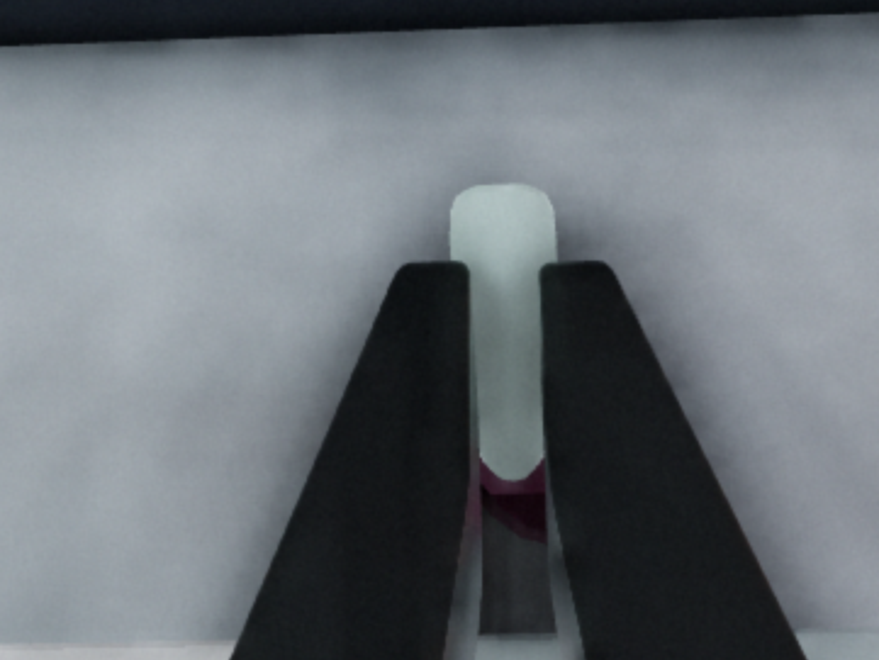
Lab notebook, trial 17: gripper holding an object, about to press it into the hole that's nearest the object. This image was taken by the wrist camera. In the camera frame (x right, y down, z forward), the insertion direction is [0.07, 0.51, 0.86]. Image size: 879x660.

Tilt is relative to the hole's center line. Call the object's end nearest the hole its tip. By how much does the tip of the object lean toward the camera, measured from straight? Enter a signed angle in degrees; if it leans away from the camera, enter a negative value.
24.7°

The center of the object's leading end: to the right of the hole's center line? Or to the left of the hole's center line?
Left

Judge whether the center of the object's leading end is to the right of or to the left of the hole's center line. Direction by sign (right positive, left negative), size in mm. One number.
-2.3

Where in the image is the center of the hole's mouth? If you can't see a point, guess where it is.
(551, 482)

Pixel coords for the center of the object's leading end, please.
(513, 475)

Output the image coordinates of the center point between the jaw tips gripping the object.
(518, 281)

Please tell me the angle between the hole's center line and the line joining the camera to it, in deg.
19.3°

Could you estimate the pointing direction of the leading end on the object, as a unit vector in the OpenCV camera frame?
[0.06, 0.82, 0.57]

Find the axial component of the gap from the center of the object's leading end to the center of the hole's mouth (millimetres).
1.1 mm

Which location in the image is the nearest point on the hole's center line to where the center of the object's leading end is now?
(551, 476)

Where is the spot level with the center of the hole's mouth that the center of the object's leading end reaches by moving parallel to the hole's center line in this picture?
(513, 481)

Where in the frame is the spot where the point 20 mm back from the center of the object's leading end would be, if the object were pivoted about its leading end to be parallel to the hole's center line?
(506, 342)
